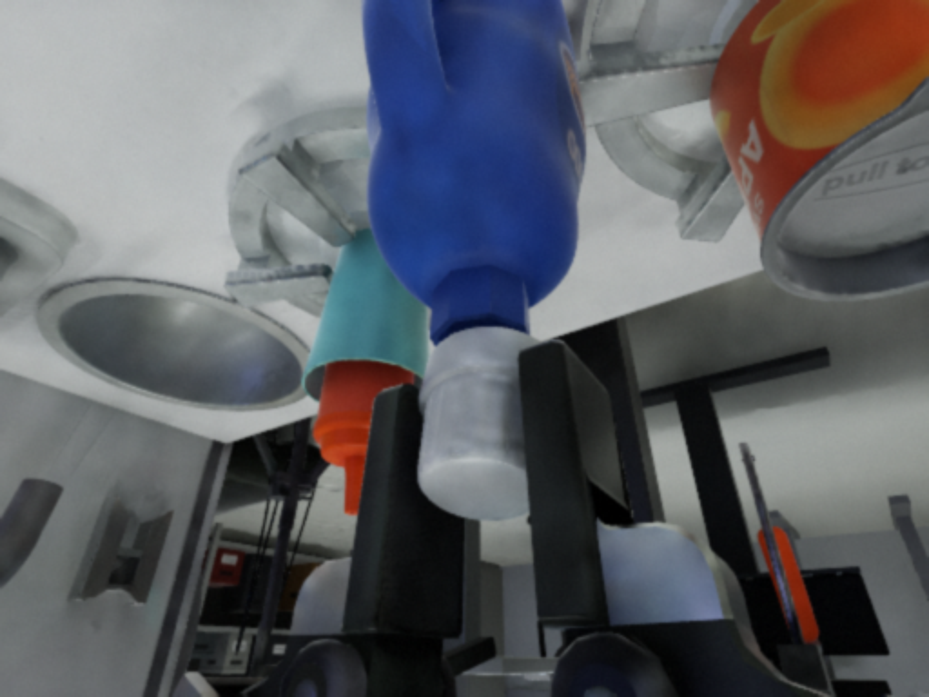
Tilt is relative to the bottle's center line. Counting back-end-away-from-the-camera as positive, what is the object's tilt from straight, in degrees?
-16 degrees
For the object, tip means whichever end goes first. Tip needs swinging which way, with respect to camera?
Toward the camera.
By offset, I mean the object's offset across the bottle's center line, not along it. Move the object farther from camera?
Yes
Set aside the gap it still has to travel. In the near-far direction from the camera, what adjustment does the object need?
Move it farther from the camera.
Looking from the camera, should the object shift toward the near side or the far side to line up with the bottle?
Far side
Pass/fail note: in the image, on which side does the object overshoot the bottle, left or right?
Right
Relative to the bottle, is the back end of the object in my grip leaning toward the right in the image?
No
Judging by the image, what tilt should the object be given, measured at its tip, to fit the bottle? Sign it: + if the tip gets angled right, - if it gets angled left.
-7°
